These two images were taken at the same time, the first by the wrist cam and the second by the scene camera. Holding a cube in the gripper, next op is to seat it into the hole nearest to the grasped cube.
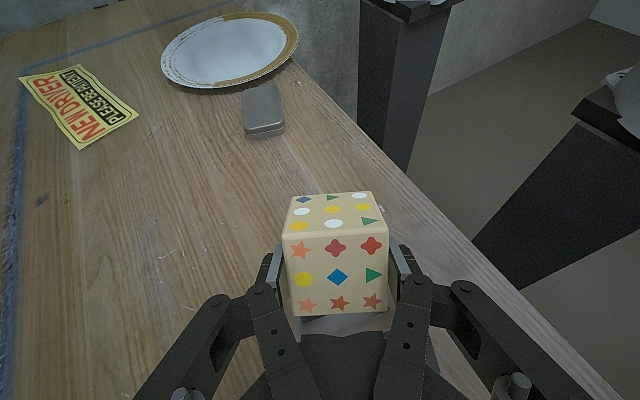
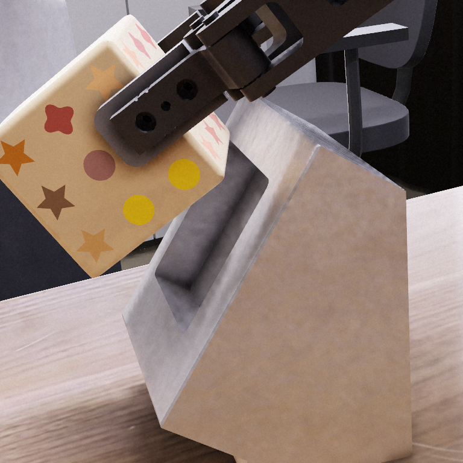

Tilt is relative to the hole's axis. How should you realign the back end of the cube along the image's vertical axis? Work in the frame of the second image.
Tilt it down

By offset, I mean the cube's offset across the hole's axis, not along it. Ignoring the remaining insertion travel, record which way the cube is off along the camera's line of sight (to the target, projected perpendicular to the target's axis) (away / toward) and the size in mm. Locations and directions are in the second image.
Away, 4.4 mm

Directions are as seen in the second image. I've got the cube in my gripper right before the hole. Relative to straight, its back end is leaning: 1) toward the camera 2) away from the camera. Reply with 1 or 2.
2

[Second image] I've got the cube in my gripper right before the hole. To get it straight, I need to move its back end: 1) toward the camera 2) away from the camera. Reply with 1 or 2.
1

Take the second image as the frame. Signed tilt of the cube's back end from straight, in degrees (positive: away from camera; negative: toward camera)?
+5.2°

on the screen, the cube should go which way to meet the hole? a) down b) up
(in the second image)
a
